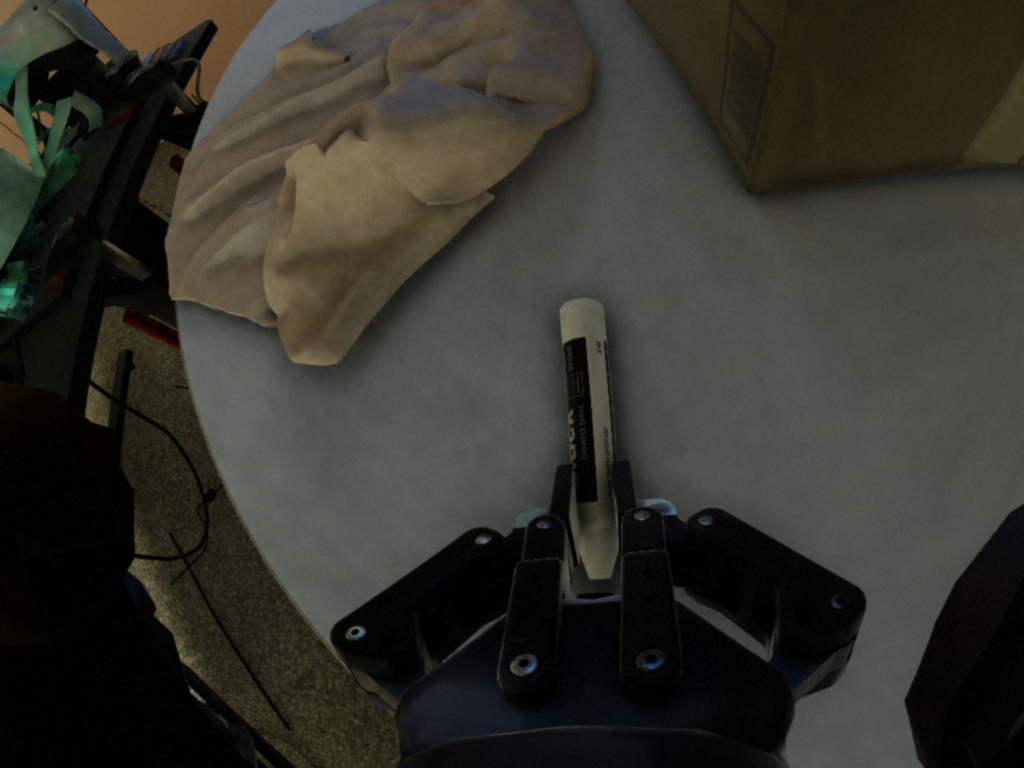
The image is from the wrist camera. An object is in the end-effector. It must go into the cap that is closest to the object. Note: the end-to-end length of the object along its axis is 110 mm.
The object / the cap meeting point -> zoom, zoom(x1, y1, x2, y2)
zoom(480, 430, 670, 620)
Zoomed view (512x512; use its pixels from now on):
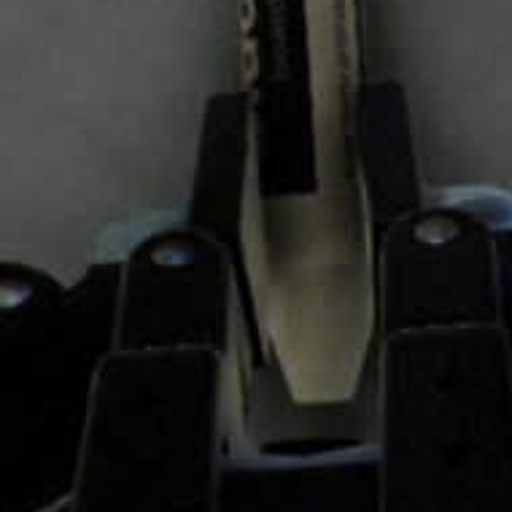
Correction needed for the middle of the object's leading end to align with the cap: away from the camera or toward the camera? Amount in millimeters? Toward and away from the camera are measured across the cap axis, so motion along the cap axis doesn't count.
Can't tell exactly from this view: probably between 9.0 mm toward and 4.0 mm away. A closer look or another angle would help.
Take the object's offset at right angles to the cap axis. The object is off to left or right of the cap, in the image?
Right
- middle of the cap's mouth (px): [311, 446]
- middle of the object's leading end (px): [323, 399]
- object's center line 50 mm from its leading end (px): [304, 47]
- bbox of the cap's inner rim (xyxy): [260, 440, 362, 453]
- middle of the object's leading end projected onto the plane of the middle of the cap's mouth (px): [325, 447]
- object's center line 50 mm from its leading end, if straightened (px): [306, 47]
